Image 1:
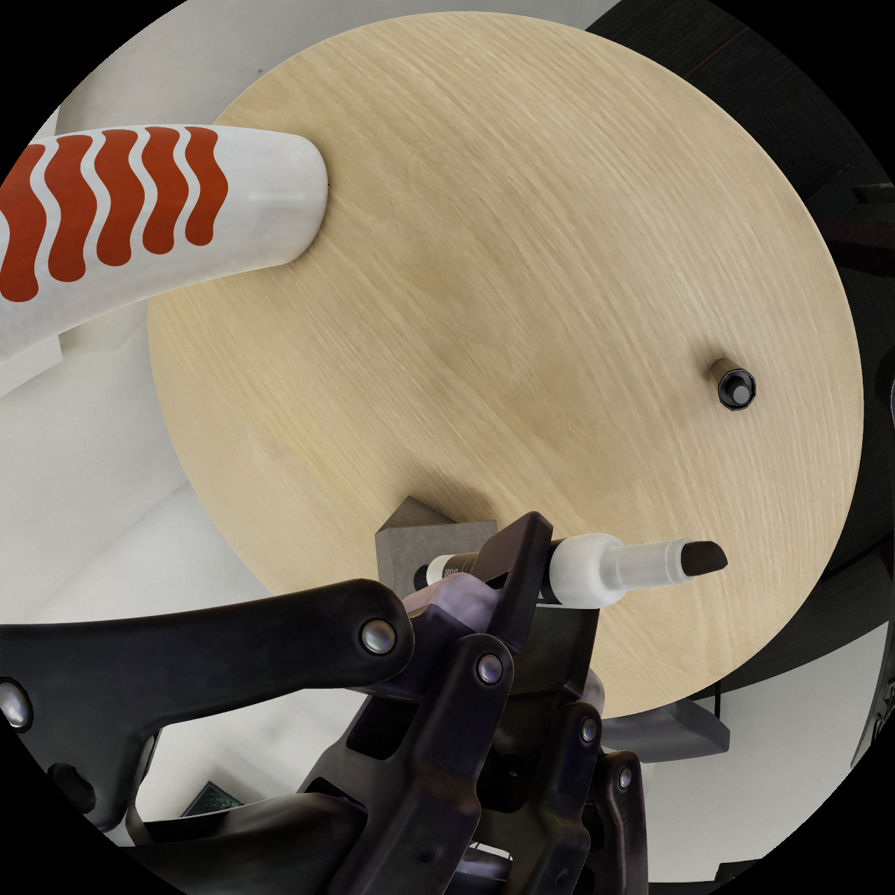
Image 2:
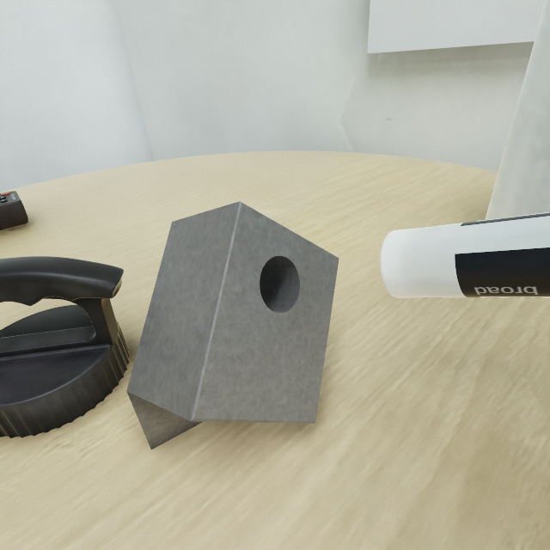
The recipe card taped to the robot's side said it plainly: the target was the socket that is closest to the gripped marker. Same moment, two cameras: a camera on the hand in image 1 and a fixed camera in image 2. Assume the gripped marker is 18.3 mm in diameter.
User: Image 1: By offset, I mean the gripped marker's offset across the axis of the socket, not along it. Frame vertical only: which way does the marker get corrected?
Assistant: Toward the bottom

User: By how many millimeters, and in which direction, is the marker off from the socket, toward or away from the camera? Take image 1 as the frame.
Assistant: 6.4 mm toward the camera

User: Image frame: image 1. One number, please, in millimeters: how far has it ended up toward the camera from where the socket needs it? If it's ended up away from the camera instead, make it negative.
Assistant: +6.4 mm

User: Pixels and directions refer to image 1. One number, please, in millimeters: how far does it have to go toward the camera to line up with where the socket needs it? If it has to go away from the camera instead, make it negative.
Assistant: -6.4 mm
